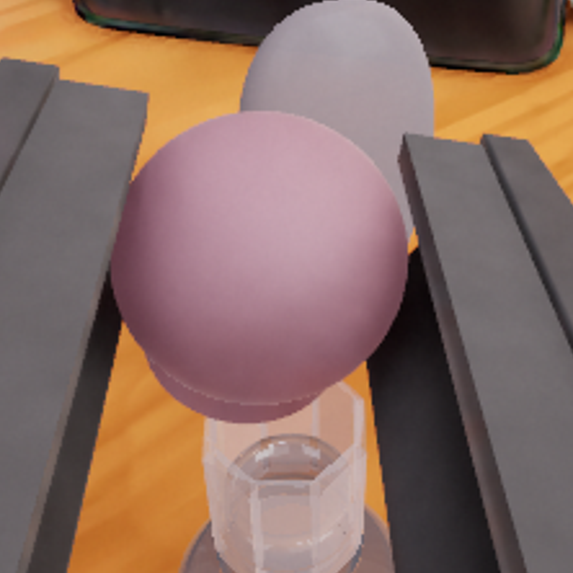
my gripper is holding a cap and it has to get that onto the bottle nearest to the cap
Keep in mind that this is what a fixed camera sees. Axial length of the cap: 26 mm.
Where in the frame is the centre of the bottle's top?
(285,421)

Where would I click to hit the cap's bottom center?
(244,334)

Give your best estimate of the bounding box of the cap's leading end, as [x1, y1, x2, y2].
[141, 253, 342, 425]

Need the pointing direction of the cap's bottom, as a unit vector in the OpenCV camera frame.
[-0.26, 0.60, 0.76]

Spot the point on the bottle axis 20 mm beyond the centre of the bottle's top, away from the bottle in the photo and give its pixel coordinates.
(280,295)

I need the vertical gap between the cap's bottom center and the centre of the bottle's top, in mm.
16.3 mm

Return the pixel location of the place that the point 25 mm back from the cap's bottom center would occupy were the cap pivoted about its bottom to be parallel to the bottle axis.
(229,127)

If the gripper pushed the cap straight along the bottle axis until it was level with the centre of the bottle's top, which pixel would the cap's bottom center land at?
(252,433)

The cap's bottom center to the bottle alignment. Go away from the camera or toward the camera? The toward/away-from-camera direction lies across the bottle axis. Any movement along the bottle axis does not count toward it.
Away

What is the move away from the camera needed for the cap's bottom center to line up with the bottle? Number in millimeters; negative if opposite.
1.3

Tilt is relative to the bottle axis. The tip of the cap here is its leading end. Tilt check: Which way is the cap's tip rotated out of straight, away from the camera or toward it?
The tip is rotated 11° away from the camera.

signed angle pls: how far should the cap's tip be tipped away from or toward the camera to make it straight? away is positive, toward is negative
-11°

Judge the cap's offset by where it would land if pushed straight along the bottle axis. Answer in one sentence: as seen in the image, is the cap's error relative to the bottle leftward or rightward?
Its error is leftward.

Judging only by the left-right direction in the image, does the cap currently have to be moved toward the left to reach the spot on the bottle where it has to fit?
No
